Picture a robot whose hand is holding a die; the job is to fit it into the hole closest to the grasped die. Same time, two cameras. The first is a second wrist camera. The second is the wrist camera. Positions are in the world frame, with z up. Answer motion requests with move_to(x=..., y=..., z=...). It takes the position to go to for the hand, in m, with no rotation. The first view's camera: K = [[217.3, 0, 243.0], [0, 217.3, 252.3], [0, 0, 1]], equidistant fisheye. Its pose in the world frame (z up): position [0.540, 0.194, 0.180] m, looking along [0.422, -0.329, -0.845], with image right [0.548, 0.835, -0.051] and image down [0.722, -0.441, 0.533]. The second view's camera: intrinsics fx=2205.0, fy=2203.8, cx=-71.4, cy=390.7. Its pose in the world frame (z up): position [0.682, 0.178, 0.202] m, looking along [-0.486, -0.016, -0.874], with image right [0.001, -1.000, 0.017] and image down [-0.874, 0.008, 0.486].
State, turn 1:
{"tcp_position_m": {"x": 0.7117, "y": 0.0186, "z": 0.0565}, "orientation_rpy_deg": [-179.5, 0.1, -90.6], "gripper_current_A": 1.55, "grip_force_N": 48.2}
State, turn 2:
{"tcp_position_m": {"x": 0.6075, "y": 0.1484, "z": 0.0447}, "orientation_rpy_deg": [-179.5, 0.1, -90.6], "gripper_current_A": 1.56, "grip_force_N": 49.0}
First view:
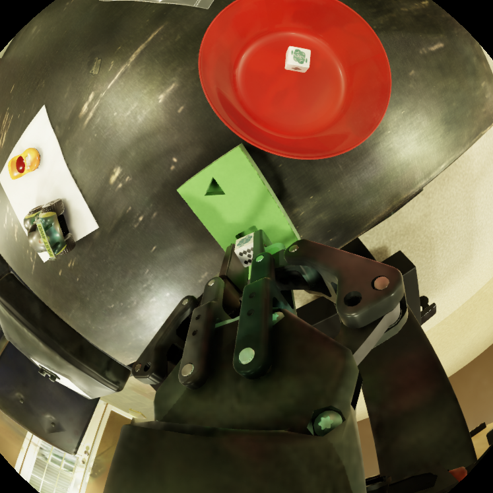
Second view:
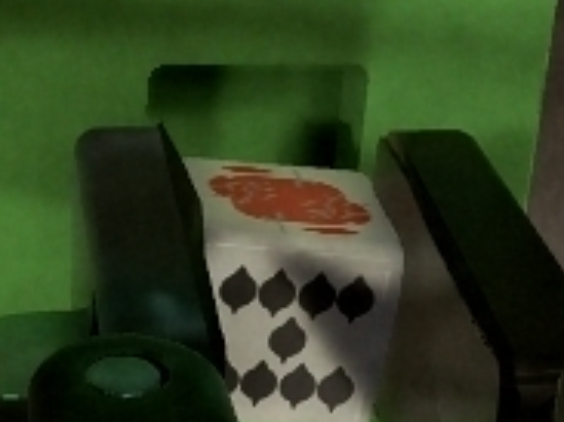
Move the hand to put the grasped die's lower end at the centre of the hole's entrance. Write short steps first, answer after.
Now at {"x": 0.6075, "y": 0.1484, "z": 0.0447}
Move by {"x": 0.0024, "y": -0.0013, "z": -0.0115}
x: 0.6075 + 0.0024 = 0.6099
y: 0.1484 - 0.0013 = 0.1471
z: 0.0447 - 0.0115 = 0.0332
So: move_to(x=0.6099, y=0.1471, z=0.0332)

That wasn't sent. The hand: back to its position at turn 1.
move_to(x=0.7117, y=0.0186, z=0.0565)

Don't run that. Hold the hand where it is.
move_to(x=0.6075, y=0.1484, z=0.0447)
